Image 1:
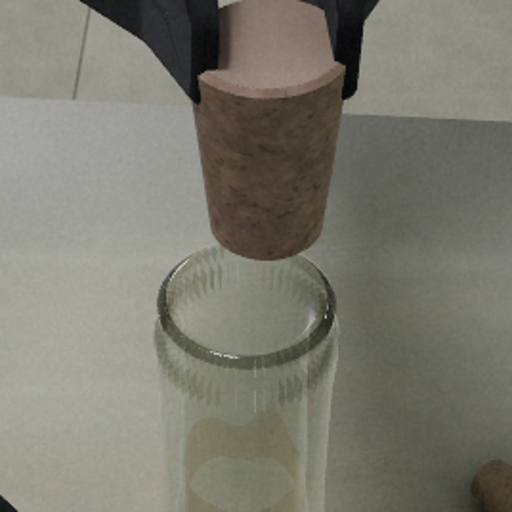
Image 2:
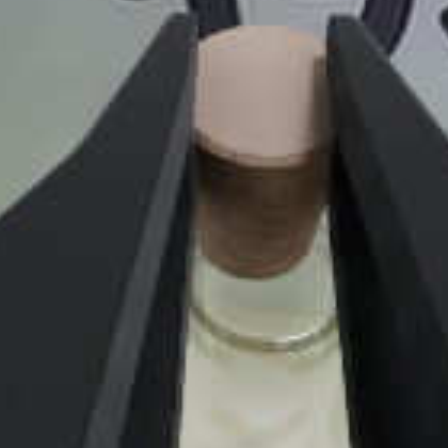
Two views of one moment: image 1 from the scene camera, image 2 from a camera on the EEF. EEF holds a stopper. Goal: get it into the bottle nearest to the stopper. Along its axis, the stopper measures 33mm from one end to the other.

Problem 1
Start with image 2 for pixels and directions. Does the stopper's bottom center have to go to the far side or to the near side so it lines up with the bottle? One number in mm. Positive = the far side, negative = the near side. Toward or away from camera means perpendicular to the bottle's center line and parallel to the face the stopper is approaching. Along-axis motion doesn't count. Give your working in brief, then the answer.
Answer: Image 2: bottom at (253, 234), bottle at (269, 273)
Image 1: bottom at (266, 226), bottle at (246, 297)
Let g be the gap along the axis, d the offset away from image 2's camera, and s the offset to the right in image 2
s ≈ -2.8 mm
In image 2 it looks 5.7 mm out along the axis: 0.52 g + 0.86 d + 0.02 s = 5.7
In image 1 it looks 10.7 mm out along the axis: 0.71 g - 0.71 d - 0.03 s = 10.7
Solving: g = 13.5 mm, d = -1.5 mm
Final answer: +1.5
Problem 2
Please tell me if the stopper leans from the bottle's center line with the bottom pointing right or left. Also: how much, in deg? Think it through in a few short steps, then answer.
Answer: Bottom at (253, 234)
30 mm back along its center line: (265, 104)
If it were straight, that would be at (260, 100)
The difference has a component of 5.2 px right
At about 8.3 px/mm, that's 5.2 / 8.3 = 0.6 mm
Its top leans asin(0.6 / 30) = 1° that way, so its bottom points left
Final answer: 1 deg left
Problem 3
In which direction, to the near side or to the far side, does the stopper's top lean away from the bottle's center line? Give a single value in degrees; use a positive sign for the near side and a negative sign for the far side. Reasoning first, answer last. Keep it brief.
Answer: If it were straight, the stopper would be seen about 34° from end-on
It's seen about 32° from end-on
Its top leans 34 - 32 = 2° to the near side, so its bottom points to the far side
Final answer: +2
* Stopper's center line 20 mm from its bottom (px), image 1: (267, 120)
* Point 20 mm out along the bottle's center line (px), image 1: (248, 200)
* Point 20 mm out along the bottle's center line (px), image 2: (275, 202)
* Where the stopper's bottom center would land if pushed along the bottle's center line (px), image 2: (251, 280)
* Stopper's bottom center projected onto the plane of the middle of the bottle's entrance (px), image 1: (263, 290)
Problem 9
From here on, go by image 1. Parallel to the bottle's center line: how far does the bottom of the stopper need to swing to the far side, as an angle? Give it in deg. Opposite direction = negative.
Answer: +1
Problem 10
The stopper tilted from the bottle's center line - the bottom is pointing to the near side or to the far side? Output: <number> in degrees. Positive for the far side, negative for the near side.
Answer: -1
